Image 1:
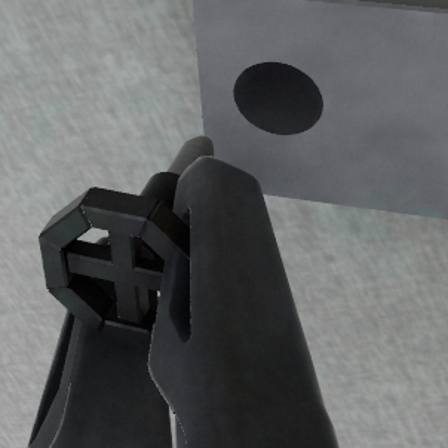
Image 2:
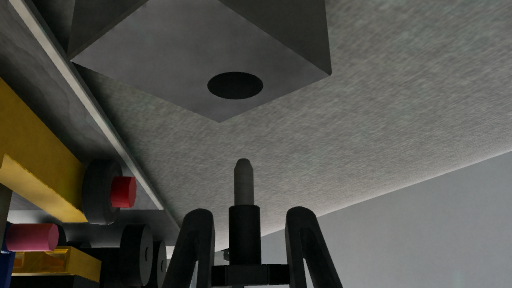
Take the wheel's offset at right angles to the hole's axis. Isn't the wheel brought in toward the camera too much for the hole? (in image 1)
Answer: Yes
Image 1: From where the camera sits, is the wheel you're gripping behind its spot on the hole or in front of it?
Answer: In front
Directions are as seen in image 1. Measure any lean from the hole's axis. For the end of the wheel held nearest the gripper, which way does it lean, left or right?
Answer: left
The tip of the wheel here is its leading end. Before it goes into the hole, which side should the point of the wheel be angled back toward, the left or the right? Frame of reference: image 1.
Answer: It should be angled back toward the left.
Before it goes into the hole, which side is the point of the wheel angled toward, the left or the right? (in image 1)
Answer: It's angled toward the right.
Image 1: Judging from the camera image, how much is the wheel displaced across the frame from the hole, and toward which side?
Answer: 7.0 mm toward the left
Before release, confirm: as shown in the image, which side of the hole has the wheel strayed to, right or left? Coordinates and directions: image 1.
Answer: Left
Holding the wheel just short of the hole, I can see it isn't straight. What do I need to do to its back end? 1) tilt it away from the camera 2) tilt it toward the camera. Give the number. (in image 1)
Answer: 1
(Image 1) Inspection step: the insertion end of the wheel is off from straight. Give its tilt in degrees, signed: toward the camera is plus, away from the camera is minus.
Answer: -2°
